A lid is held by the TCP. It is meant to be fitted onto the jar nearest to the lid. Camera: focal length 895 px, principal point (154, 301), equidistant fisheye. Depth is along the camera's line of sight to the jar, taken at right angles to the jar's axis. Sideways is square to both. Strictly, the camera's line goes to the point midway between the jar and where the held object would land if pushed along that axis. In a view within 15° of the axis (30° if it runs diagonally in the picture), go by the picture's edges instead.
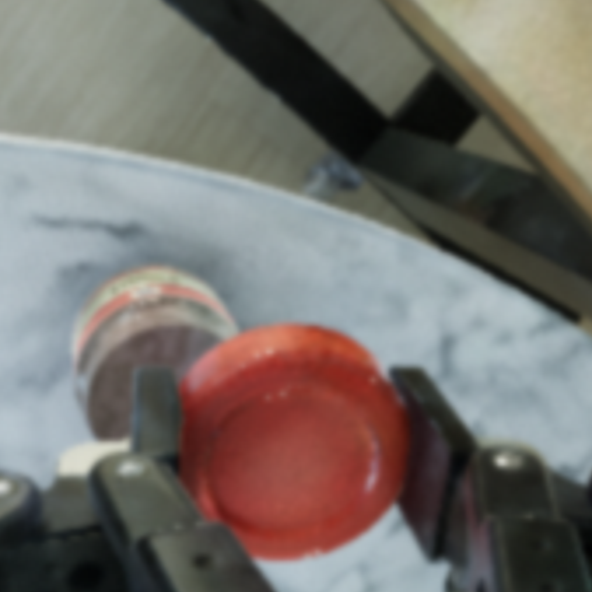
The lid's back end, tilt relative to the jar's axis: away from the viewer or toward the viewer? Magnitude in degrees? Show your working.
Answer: If it were straight, the lid would be seen about 29° from end-on
It's seen about 32° from end-on
Its back end leans 32 - 29 = 3° away from the viewer, so its leading end points toward the viewer
Answer: 3 degrees away
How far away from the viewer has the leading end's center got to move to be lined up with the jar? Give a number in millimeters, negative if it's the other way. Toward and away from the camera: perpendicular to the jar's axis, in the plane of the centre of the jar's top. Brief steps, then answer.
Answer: Leading end at (284, 430), jar at (171, 405)
Gap along the axis ≈ 44.7 mm
Pushed straight on, it lands at (237, 349)
Its miss has a component of 23.7 px toward the viewer
Scale that way ≈ 3.92 px/mm
Offset = 23.7 / 3.92 = 6.0 mm
Answer: 6.0
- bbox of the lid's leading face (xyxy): [167, 323, 397, 524]
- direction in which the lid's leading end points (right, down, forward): [0.00, -0.38, 0.92]
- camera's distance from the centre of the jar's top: 21.1 cm
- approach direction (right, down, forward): [-0.11, -0.28, 0.95]
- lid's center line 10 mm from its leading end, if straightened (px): (297, 453)
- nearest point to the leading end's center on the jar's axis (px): (200, 497)
